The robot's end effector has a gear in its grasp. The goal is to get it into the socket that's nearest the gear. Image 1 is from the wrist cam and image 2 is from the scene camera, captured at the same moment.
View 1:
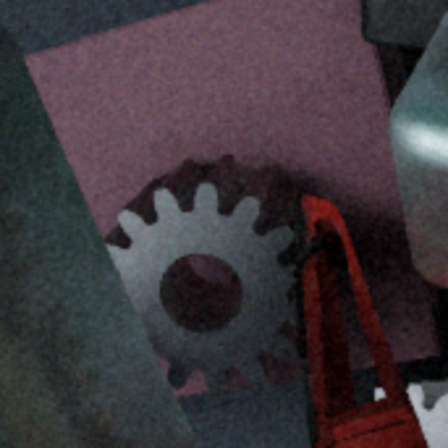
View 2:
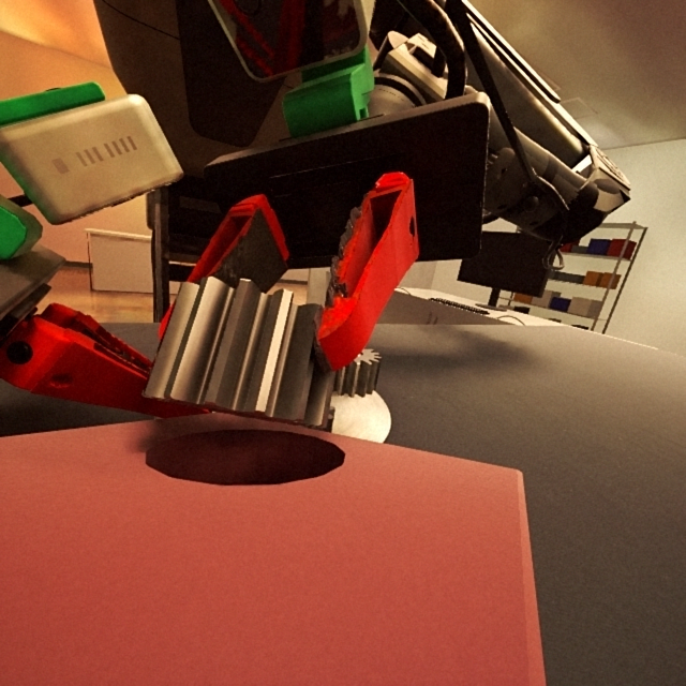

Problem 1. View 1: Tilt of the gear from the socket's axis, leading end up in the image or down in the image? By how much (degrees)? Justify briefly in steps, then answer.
Leading end at (222, 251)
20 mm back along its center line: (206, 283)
If it were straight, that would be at (196, 259)
The difference has a component of 24.3 px down in the image
At about 5.25 px/mm, that's 24.3 / 5.25 = 4.6 mm
Its back end leans asin(4.6 / 20) = 13° that way, so its leading end points up in the image
Answer: Up, 13°
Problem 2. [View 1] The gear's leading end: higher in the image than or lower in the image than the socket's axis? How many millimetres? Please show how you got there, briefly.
Leading end at (222, 251), socket at (213, 256)
Gap along the axis ≈ 7.8 mm
Pushed straight in, it lands at (230, 248)
Its miss has a component of 9.1 px up in the image
Scale that way ≈ 4.45 px/mm
Offset = 9.1 / 4.45 = 2.0 mm
Answer: Higher, 2.0 mm
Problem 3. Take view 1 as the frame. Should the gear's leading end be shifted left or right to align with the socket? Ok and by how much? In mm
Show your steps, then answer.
Leading end at (222, 251), socket at (213, 256)
Gap along the axis ≈ 7.8 mm
Pushed straight in, it lands at (230, 248)
Its miss has a component of 17.0 px right
Scale that way ≈ 4.33 px/mm
Offset = 17.0 / 4.33 = 3.9 mm
Answer: Left, 3.9 mm
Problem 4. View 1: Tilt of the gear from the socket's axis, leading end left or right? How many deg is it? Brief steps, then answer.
Leading end at (222, 251)
20 mm back along its center line: (206, 283)
If it were straight, that would be at (196, 259)
The difference has a component of 9.1 px right
At about 5.09 px/mm, that's 9.1 / 5.09 = 1.8 mm
Its back end leans asin(1.8 / 20) = 5° that way, so its leading end points left
Answer: Left, 5°
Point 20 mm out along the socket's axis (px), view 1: (188, 265)
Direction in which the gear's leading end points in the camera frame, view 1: [0.19, -0.29, 0.94]
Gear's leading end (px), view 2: (239, 413)
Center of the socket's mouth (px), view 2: (253, 449)
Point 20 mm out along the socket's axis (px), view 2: (261, 364)
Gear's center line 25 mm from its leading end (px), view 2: (263, 318)
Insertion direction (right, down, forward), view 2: [-0.08, 0.99, -0.07]
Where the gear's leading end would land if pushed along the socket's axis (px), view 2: (236, 446)
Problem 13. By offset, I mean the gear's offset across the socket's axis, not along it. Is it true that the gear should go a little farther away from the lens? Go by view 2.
No
